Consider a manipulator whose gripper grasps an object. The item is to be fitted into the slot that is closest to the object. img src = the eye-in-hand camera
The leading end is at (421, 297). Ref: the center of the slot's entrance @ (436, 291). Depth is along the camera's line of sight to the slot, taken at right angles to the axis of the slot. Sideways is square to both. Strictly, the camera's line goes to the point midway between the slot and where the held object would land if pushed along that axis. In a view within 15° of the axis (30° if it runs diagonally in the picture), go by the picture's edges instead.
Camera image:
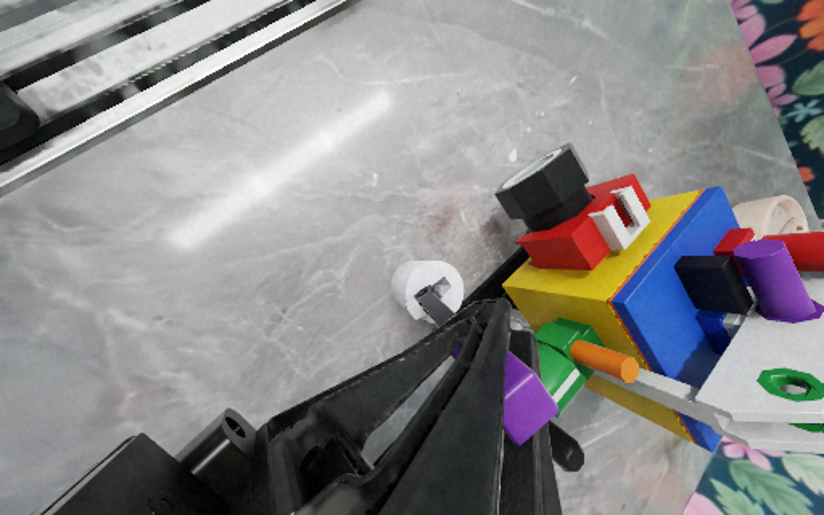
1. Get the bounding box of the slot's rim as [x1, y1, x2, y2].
[419, 275, 452, 308]
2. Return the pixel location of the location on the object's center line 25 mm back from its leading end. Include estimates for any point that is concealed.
(429, 308)
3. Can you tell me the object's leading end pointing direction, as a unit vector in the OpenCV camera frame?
[-0.16, -0.08, 0.98]
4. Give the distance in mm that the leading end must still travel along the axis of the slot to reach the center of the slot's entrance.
Unclear at this size: roughly 0 to 14 mm. A closer look would help.
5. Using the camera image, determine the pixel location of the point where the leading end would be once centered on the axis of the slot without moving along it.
(437, 292)
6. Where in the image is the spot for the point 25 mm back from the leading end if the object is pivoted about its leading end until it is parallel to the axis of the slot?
(435, 303)
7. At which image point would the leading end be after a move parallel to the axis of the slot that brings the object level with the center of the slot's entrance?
(420, 297)
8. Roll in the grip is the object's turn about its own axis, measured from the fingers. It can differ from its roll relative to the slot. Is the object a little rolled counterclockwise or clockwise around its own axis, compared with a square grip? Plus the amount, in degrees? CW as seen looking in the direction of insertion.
1.4° clockwise
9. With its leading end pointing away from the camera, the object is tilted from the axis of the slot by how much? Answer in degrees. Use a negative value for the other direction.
4.9
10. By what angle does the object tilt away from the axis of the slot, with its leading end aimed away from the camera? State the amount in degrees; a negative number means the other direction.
4.9
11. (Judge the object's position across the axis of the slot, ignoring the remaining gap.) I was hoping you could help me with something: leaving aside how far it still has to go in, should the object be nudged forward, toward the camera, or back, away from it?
back
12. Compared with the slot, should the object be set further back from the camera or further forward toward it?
Further back
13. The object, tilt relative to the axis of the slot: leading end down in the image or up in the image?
up
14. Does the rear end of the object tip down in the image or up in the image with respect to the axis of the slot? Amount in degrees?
7.7° down
